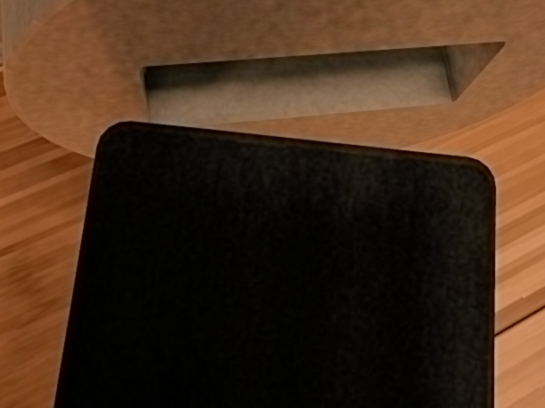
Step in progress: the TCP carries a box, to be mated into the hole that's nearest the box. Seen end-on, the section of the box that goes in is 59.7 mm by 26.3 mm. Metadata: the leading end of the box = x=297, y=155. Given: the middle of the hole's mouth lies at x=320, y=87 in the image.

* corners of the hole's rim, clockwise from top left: x=138, y=66, x=508, y=40, x=453, y=102, x=149, y=130
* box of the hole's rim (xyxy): [138, 40, 508, 130]
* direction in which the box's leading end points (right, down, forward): [0.07, -0.96, 0.27]
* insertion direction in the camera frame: [-0.17, -0.94, 0.29]
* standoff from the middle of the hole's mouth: 13.6 mm
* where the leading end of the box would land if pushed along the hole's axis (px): x=285, y=81
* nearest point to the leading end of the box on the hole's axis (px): x=333, y=159
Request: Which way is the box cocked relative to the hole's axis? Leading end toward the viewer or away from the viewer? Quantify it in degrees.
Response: 1 degree toward
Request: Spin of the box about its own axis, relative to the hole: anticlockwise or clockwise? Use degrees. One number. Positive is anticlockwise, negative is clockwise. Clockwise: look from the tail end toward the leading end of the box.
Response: +5
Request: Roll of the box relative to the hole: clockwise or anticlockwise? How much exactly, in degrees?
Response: 5 degrees anticlockwise
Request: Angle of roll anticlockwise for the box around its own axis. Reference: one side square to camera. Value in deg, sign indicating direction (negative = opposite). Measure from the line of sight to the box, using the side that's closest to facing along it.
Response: -2
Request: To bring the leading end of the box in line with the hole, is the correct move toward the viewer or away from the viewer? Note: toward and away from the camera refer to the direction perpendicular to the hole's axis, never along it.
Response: away
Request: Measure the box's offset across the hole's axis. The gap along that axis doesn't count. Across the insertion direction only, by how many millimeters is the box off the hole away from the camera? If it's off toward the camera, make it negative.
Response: -5.5 mm
